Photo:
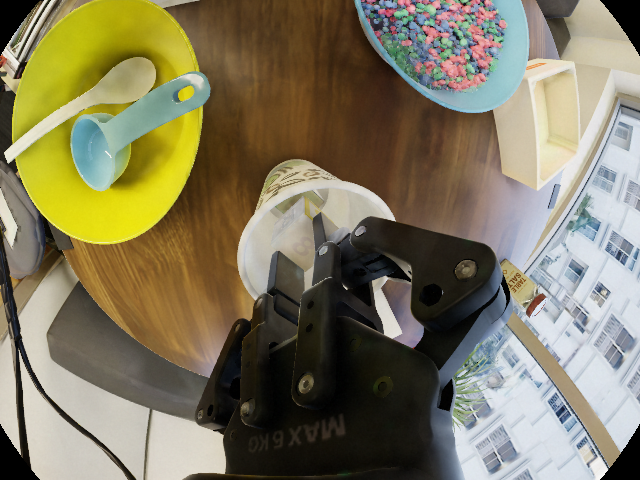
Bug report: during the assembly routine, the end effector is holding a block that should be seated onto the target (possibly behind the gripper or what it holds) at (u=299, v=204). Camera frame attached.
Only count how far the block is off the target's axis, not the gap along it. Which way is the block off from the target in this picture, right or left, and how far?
Left, 2 mm
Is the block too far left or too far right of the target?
left
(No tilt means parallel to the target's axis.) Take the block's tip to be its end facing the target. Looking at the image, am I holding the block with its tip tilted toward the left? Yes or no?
No
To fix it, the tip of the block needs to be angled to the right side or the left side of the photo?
It needs to be angled to the left side.
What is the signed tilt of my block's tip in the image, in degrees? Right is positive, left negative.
9°
